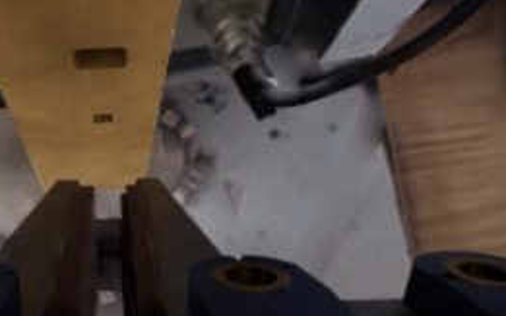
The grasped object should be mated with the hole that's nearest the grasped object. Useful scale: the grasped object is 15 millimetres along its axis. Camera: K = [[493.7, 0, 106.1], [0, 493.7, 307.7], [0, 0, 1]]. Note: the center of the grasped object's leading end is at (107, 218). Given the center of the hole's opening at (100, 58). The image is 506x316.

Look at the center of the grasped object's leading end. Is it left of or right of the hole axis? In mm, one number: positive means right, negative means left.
0.0

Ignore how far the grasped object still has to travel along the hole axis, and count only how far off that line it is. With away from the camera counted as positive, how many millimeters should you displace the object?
3.2 mm

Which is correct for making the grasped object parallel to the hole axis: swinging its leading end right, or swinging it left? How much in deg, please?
0°

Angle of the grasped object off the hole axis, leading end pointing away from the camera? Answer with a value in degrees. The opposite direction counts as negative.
-4

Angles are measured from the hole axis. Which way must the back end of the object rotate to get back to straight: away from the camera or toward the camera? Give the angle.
Toward the camera, 4°
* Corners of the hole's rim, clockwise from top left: (71, 49), (128, 46), (127, 67), (74, 70)
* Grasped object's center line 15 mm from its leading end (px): (110, 289)
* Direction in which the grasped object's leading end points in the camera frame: [-0.04, -1.00, 0.00]
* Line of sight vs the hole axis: 59°
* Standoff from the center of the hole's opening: 37.2 mm
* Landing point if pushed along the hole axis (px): (99, 50)
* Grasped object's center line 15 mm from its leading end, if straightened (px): (110, 289)
